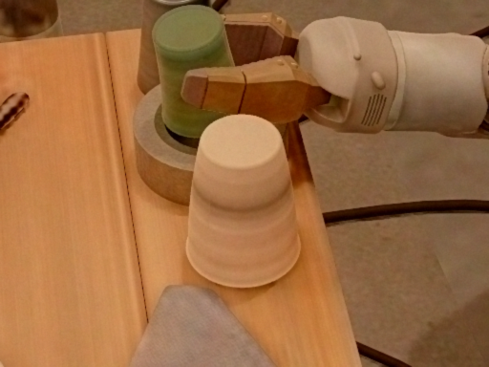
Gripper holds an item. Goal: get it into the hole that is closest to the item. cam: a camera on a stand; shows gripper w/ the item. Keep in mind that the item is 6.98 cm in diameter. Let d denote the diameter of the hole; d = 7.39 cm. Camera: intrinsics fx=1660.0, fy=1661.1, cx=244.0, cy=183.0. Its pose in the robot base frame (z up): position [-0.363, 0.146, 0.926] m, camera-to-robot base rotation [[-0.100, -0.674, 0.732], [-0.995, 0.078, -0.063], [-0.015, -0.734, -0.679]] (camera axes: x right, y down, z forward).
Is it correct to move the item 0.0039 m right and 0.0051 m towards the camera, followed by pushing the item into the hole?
No. Tilt the item's top 8 degrees right, pivoting on its lower end. Then make that move, and slide it straight in.

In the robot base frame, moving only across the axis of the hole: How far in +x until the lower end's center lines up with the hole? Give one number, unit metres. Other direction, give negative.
-0.0053

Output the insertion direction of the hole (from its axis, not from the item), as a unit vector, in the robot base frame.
[0.00, 0.00, -1.00]

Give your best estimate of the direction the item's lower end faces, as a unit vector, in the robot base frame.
[0.01, -0.13, -0.99]

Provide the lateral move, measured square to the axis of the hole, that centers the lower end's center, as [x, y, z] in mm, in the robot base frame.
[-5.3, -3.6, 0.0]
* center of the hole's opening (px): [210, 119]
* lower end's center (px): [205, 108]
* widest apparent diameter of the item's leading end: 87 px
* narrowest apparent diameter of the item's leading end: 57 px
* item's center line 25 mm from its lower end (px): [200, 85]
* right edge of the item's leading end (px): [248, 102]
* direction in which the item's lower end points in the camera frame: [0.14, 0.71, 0.69]
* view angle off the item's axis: 50 degrees
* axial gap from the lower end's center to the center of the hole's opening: 0.0065 m
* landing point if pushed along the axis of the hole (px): [205, 115]
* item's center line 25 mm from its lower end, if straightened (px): [204, 84]
